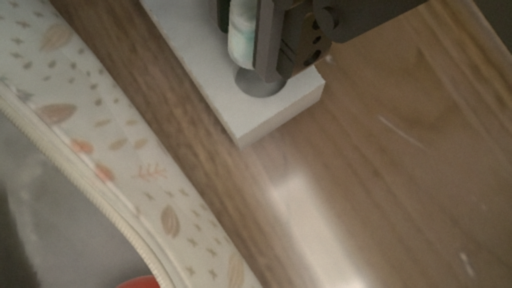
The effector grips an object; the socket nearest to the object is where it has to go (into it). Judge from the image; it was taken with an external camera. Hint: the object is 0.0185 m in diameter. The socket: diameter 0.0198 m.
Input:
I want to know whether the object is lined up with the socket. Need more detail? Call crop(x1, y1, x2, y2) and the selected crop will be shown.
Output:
crop(210, 0, 350, 140)
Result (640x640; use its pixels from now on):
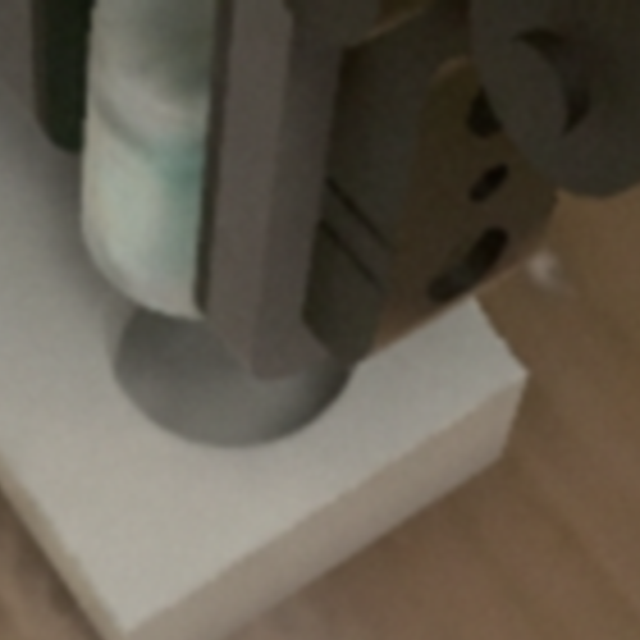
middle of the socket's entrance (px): [233, 323]
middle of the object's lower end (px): [209, 216]
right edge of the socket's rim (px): [363, 316]
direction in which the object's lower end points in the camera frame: [-0.02, 0.47, 0.88]
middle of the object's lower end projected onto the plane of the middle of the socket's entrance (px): [212, 262]

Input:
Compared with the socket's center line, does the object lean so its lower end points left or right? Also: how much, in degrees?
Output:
3° left

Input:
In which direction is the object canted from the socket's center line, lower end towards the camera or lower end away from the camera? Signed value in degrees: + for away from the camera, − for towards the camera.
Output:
-16

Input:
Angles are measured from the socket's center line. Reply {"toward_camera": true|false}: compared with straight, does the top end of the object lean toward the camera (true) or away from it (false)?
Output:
{"toward_camera": false}

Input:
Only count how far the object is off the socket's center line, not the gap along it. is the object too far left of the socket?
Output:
yes

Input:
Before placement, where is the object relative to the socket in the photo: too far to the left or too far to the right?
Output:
It's too far to the left.

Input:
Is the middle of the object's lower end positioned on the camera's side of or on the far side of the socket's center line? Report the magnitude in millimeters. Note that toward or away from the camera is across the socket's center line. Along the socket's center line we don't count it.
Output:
5.0 mm to the far side
